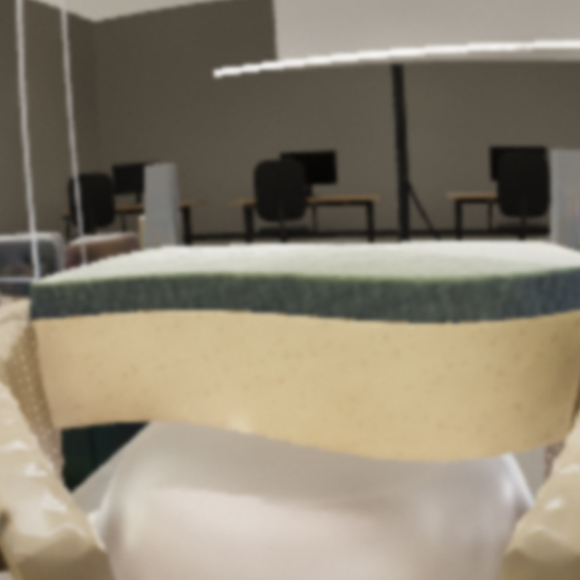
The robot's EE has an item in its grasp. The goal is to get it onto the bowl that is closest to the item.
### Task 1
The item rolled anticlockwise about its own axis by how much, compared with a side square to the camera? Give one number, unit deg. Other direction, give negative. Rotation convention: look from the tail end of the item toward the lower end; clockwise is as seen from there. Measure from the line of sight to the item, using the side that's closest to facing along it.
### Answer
-15
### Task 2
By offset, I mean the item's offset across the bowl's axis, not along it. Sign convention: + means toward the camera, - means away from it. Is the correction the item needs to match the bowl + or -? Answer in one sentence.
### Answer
The correction is +.
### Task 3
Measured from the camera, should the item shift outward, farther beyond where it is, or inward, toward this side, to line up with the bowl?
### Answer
Inward
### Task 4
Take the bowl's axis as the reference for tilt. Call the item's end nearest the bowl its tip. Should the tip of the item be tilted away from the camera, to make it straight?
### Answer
Yes
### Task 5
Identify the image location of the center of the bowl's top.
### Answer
(314, 430)
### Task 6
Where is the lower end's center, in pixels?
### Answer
(311, 391)
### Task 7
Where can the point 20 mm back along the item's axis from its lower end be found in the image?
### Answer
(308, 303)
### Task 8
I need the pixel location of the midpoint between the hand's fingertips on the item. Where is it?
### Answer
(302, 334)
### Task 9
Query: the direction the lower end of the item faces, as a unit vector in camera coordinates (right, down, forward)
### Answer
[0.06, 0.99, 0.12]
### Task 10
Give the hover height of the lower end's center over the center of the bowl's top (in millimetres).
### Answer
5.7
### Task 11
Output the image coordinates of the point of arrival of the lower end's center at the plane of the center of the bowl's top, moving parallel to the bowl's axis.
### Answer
(312, 415)
